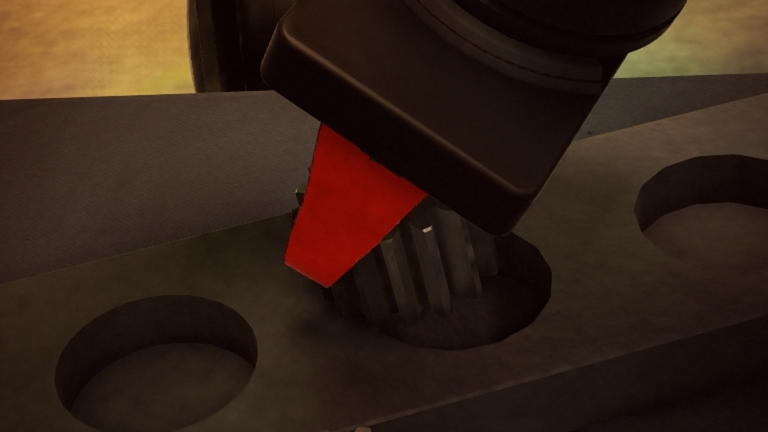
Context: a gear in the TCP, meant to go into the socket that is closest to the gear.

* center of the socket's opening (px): (453, 283)
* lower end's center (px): (410, 266)
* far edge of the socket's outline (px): (447, 222)
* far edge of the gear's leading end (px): (407, 209)
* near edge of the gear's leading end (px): (414, 328)
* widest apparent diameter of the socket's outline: 196 px
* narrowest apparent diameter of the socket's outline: 126 px
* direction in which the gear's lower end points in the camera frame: [0.21, 0.77, 0.60]
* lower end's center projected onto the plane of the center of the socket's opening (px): (412, 279)

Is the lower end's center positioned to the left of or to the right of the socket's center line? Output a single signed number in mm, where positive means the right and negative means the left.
-9.4

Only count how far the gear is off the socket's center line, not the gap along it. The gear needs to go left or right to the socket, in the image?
Right
